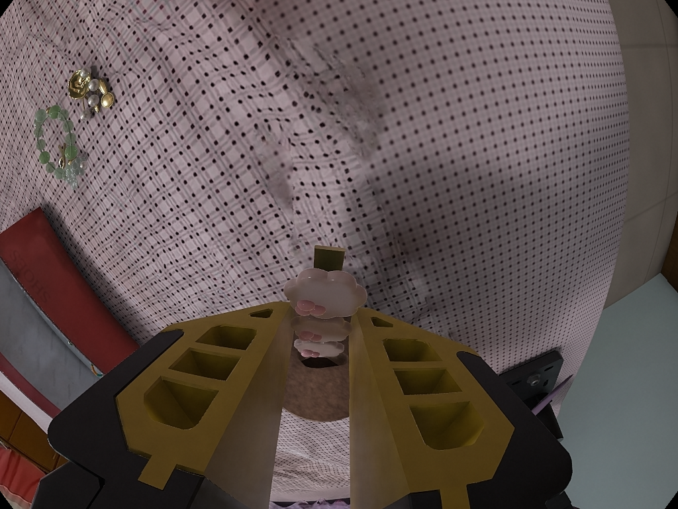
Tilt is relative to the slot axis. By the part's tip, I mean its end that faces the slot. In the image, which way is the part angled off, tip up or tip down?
Tip down

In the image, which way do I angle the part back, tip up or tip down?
Tip up

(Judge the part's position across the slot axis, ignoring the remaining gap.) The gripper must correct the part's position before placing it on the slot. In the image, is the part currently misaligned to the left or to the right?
To the left

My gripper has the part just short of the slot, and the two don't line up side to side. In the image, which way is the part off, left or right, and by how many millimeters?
Left, 2.2 mm
